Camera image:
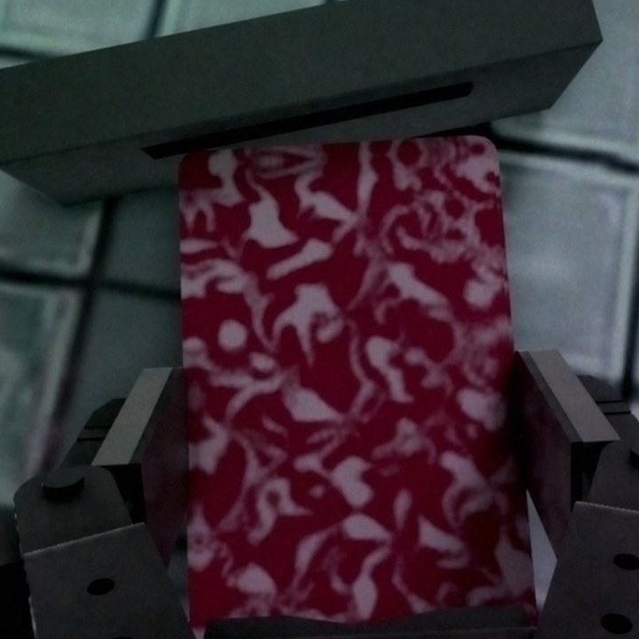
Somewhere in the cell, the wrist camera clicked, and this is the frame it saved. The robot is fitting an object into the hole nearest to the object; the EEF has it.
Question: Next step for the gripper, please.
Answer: Swing the object's back end 9° to the right, pivoting on its leading end. Shift the object 0.0041 m to the left. Then push it straight in.
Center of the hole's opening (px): (310, 121)
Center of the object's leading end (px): (337, 145)
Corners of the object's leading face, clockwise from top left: (182, 150), (488, 134), (484, 140), (187, 156)
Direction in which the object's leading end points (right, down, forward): [-0.05, -0.98, 0.18]
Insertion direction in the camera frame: [-0.20, -0.96, 0.19]
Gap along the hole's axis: 0.0061 m
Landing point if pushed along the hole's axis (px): (331, 114)
